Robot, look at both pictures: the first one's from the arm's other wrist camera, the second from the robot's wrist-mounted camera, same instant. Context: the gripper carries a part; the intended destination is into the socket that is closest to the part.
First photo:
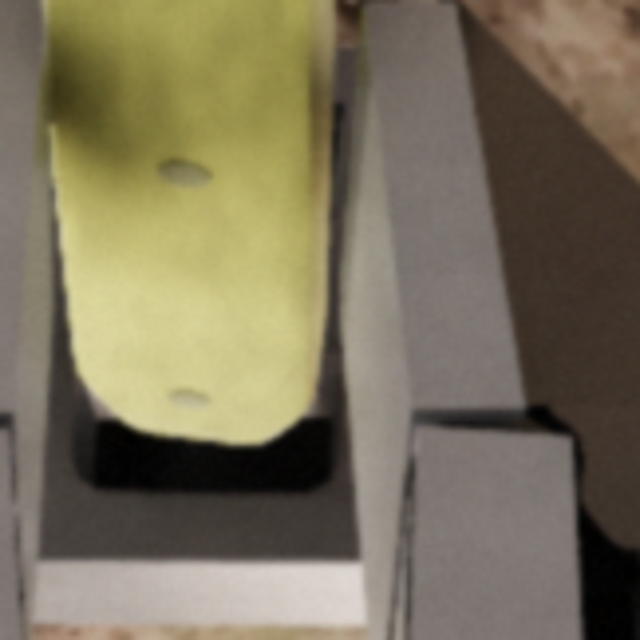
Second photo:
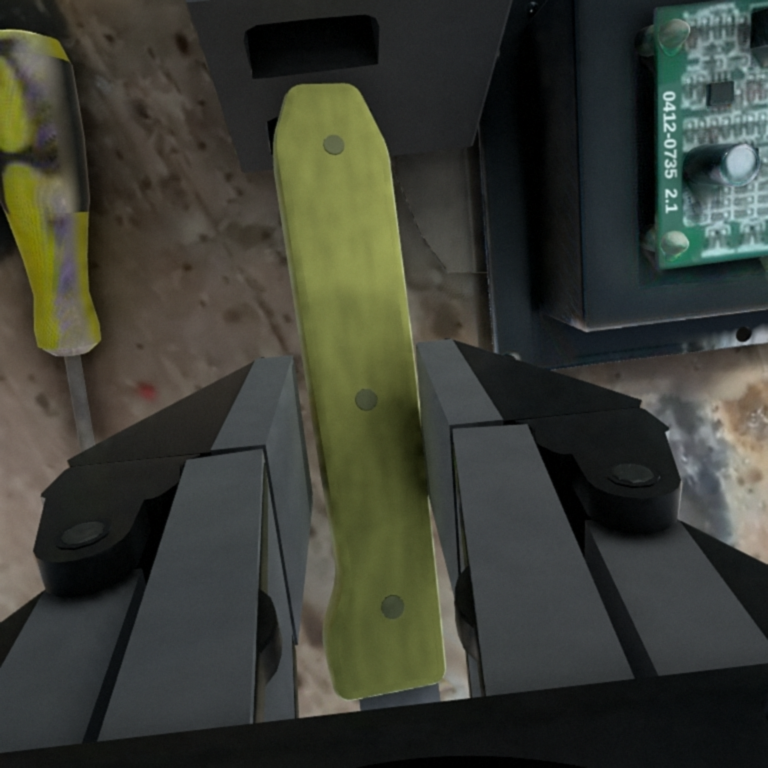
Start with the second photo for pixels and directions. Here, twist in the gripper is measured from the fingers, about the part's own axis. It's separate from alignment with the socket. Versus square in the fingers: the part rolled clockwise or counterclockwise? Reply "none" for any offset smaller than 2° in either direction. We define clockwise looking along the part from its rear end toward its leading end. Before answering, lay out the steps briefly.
Across its leading end, its midline runs from (285, 93) to (356, 91)
Square in the fingers, that would run from (285, 97) to (356, 88)
So it's rolled about 9° clockwise
So: Clockwise
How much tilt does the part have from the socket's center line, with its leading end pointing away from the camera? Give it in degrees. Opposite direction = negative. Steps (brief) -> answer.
Leading end at (321, 92)
50 mm back along its center line: (354, 348)
If it were straight, that would be at (357, 339)
The difference has a component of 10.6 px away from the camera
At about 1.69 px/mm, that's 10.6 / 1.69 = 6.3 mm
Its rear end leans asin(6.3 / 50) = 7° that way, so its leading end points towards the camera
So: -7
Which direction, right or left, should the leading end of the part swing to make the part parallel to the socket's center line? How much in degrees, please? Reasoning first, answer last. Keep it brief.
Leading end at (321, 92)
50 mm back along its center line: (354, 348)
If it were straight, that would be at (357, 339)
The difference has a component of 4.8 px left
At about 5.63 px/mm, that's 4.8 / 5.63 = 0.9 mm
Its rear end leans asin(0.9 / 50) = 1° that way, so its leading end points right
So: 1° left
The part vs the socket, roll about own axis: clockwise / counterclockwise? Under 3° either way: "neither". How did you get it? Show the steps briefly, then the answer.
Across its leading end, its midline runs from (285, 93) to (356, 91)
Matched to the socket, that would run from (285, 96) to (356, 89)
So it's rolled about 7° clockwise
So: Clockwise
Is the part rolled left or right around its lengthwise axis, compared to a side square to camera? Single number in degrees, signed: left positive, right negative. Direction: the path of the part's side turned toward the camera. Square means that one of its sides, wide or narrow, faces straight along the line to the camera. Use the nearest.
-8
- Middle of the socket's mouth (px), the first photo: (207, 422)
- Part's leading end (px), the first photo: (203, 399)
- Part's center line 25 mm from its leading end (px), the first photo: (202, 297)
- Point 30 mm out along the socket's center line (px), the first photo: (201, 348)
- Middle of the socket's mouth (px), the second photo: (313, 47)
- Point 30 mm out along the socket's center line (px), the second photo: (333, 183)
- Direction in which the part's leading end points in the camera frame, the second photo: [-0.13, -0.99, 0.11]
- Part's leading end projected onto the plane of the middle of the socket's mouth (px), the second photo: (314, 46)
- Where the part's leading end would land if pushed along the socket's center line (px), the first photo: (205, 423)
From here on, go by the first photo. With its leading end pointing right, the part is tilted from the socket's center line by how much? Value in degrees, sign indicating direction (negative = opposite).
-1
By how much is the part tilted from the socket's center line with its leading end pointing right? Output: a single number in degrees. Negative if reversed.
-1
